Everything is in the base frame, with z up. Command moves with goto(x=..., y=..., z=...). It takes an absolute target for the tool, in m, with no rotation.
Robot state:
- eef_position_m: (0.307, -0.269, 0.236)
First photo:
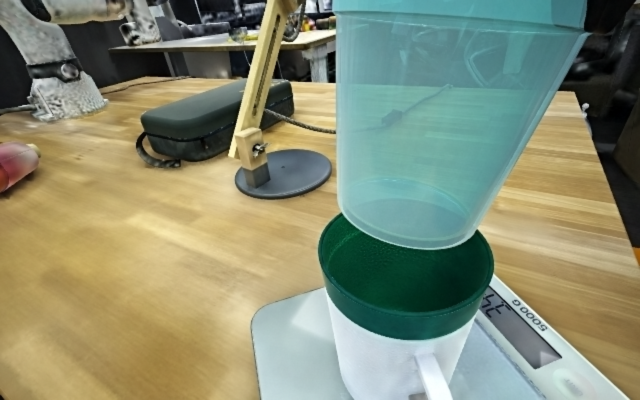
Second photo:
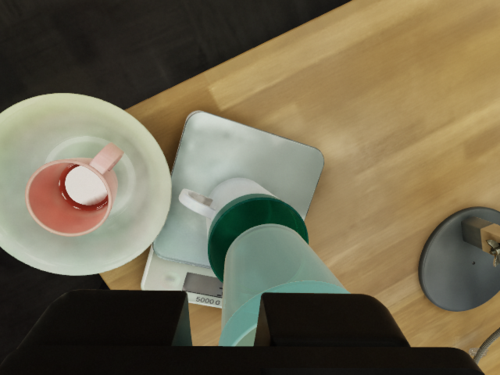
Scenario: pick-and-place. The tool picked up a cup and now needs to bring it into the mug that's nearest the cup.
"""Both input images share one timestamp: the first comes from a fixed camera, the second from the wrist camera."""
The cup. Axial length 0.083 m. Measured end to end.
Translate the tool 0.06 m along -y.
goto(x=0.307, y=-0.329, z=0.236)
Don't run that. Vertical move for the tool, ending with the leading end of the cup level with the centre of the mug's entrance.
goto(x=0.307, y=-0.269, z=0.217)
